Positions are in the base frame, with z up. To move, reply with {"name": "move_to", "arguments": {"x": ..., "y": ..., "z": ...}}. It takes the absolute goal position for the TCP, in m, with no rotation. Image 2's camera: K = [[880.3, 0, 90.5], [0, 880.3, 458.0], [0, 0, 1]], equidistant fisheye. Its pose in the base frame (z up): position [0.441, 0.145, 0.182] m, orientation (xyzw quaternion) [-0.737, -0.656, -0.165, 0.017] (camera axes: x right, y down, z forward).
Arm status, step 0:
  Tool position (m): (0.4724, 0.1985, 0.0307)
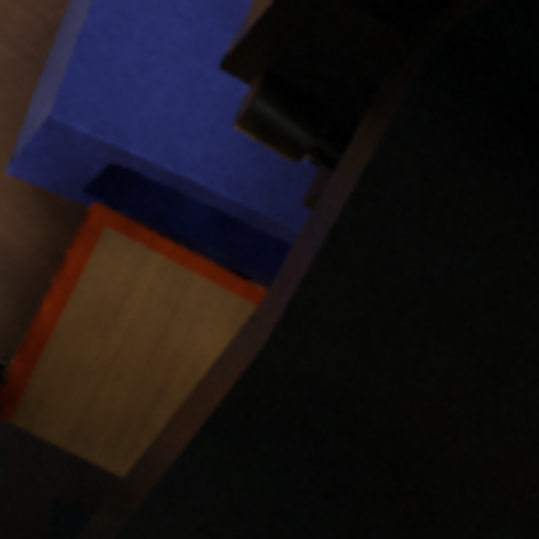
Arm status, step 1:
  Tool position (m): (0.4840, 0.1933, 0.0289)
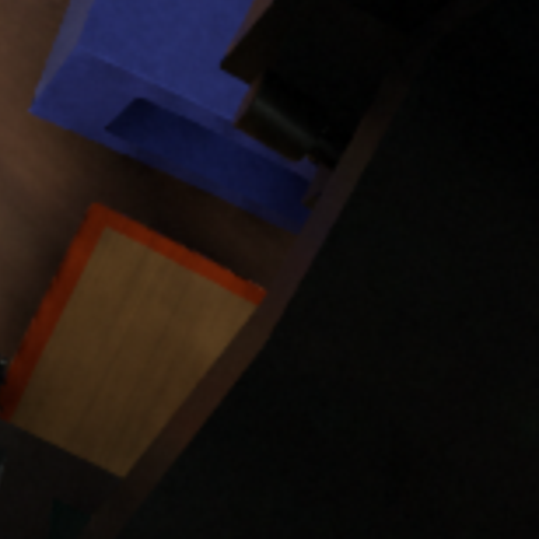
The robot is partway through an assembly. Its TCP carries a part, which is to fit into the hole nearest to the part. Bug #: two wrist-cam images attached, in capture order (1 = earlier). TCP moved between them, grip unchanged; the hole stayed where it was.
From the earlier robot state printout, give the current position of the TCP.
(0.4840, 0.1933, 0.0289)

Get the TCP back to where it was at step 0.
{"name": "move_to", "arguments": {"x": 0.4724, "y": 0.1985, "z": 0.0307}}
